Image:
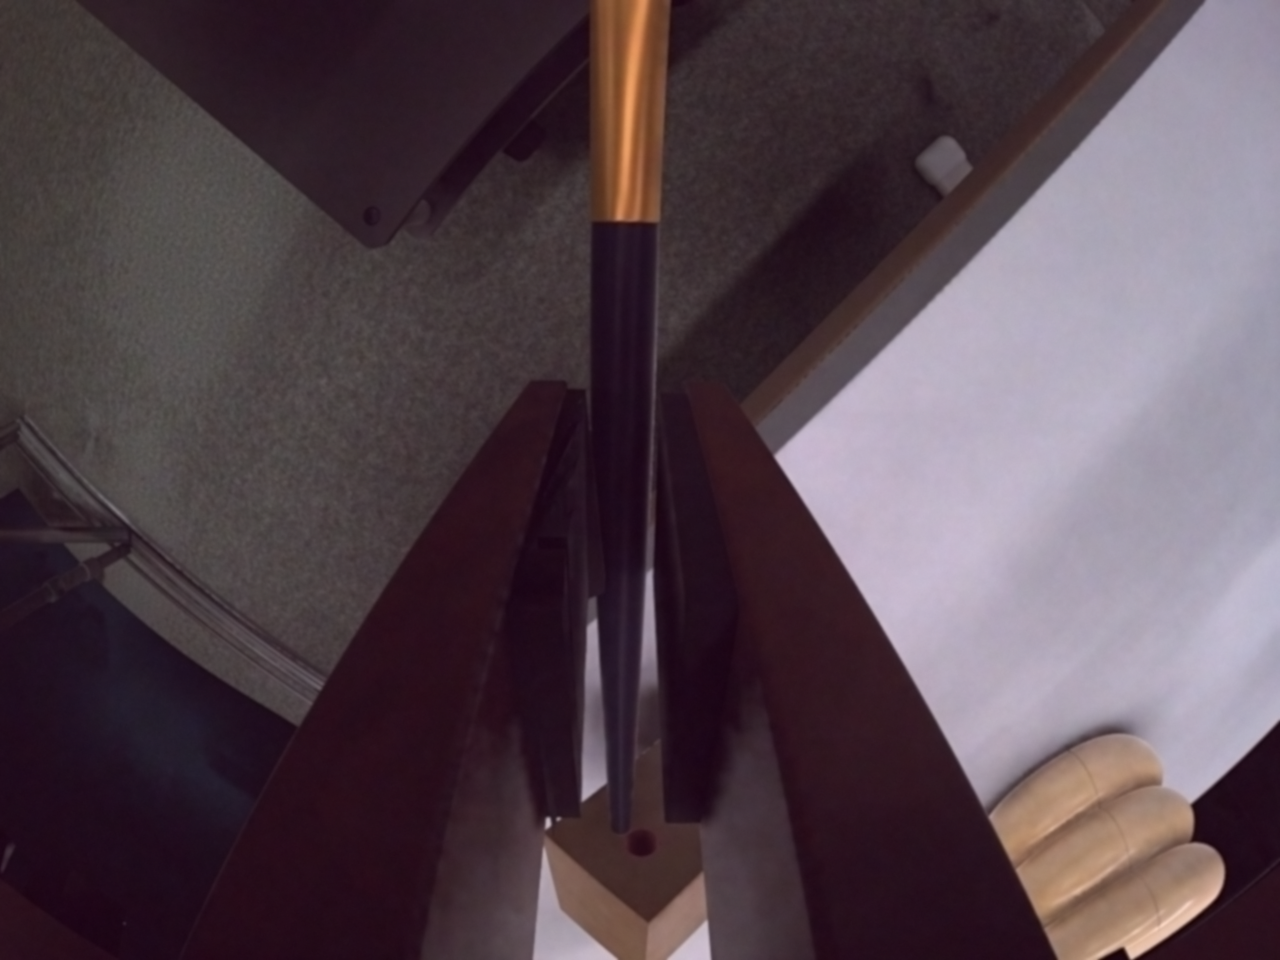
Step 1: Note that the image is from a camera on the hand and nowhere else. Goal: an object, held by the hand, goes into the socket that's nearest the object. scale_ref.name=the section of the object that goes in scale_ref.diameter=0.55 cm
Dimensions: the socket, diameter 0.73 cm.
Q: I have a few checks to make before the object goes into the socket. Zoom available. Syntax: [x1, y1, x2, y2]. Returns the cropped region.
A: [550, 730, 730, 910]
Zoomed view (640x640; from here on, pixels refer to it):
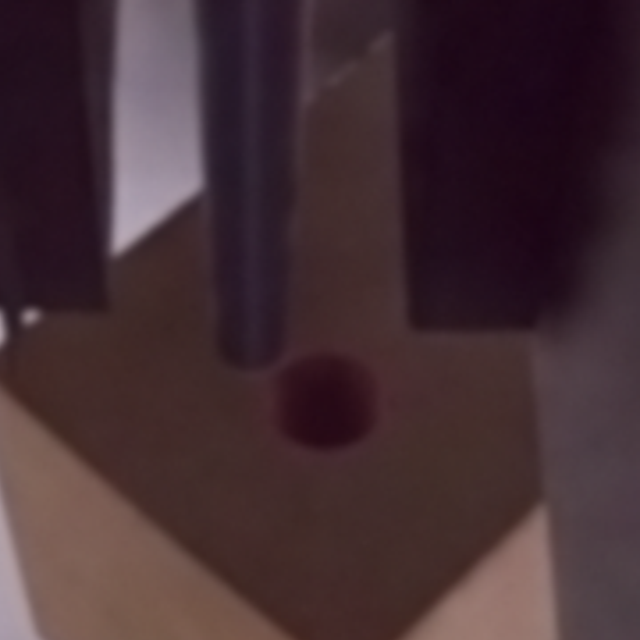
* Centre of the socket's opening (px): [325, 401]
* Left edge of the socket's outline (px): [266, 401]
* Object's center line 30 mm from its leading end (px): [249, 49]
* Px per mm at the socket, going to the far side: 13.2
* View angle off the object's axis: 30°
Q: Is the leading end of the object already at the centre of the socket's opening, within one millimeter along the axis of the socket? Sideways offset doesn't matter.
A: No
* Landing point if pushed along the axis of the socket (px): [253, 448]
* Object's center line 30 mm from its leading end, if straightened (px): [244, 54]
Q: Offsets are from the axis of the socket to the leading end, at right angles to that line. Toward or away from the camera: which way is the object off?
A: Toward the camera
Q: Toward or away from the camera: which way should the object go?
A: Away from the camera
